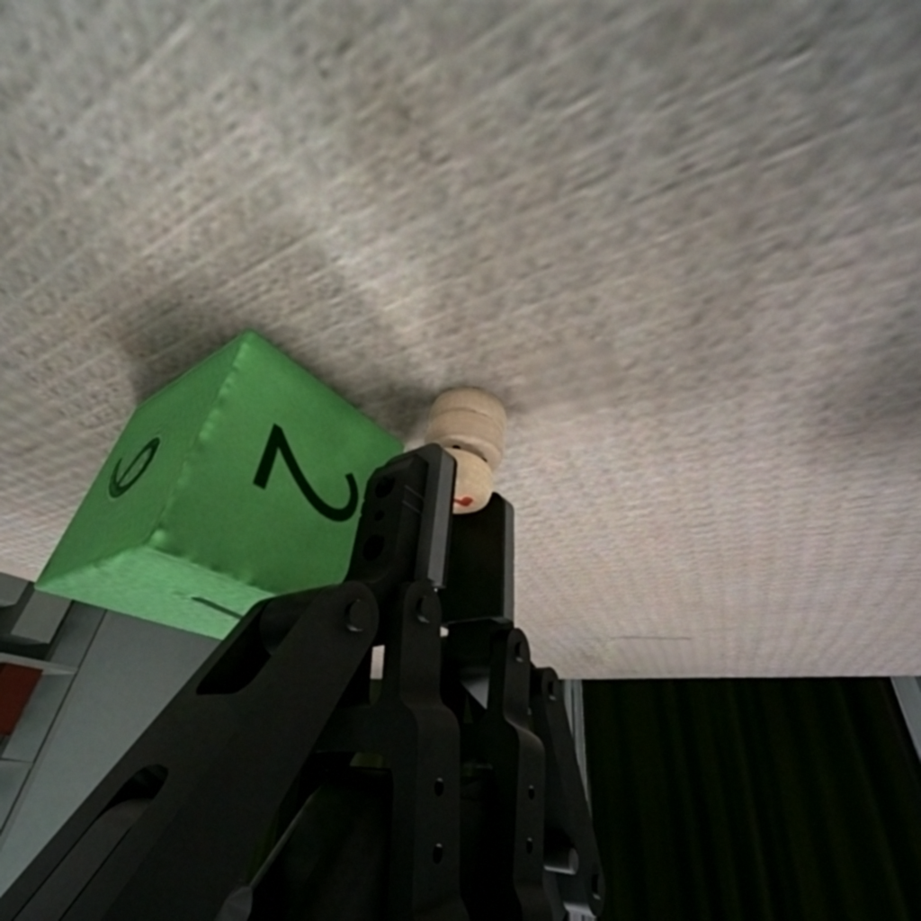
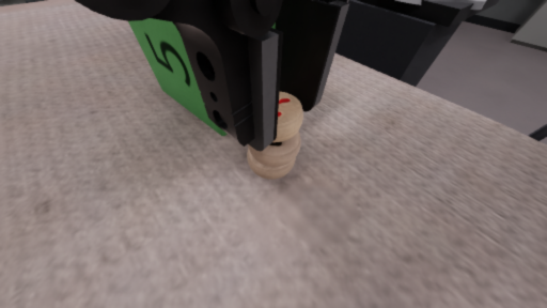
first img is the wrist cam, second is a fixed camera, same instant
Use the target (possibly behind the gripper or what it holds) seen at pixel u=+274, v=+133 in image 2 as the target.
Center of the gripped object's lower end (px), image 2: (273, 124)
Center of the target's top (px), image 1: (462, 459)
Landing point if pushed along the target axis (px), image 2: (273, 129)
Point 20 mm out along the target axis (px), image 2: (276, 95)
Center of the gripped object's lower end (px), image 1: (452, 467)

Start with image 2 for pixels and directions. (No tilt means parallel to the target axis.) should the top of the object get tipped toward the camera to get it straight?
yes
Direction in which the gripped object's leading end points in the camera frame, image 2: [0.03, 0.64, 0.77]
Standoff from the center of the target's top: 3 mm

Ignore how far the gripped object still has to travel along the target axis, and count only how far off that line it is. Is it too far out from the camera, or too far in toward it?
Too far out from the camera, 3 mm.

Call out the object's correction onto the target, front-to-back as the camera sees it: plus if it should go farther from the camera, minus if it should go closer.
-3 mm
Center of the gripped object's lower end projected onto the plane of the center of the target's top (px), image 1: (453, 458)
